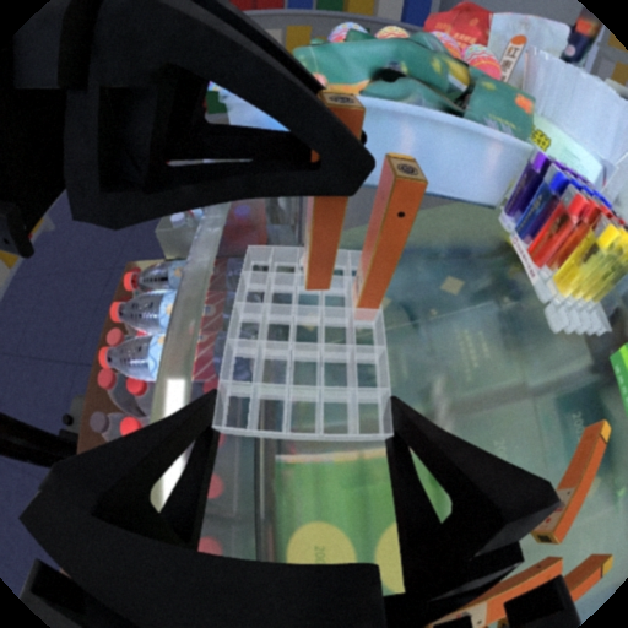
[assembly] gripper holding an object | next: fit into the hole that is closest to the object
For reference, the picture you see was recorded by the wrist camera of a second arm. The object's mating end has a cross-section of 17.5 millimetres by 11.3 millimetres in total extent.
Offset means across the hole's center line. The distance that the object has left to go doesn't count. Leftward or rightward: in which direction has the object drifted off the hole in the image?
Rightward
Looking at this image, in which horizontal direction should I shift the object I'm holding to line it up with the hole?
To the left.
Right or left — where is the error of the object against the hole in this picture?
Right
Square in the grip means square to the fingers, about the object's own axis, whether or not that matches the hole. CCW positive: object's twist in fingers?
+7°
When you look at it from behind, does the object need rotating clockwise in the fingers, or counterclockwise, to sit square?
clockwise
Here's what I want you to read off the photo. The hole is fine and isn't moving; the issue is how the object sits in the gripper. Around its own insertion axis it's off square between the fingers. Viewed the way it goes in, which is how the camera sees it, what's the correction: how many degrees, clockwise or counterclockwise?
7 degrees clockwise
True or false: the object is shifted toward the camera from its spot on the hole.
False
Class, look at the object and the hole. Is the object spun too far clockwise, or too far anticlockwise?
anticlockwise
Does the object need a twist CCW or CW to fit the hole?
It needs a 7° twist CW.
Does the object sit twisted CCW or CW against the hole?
It sits twisted 7° CCW.
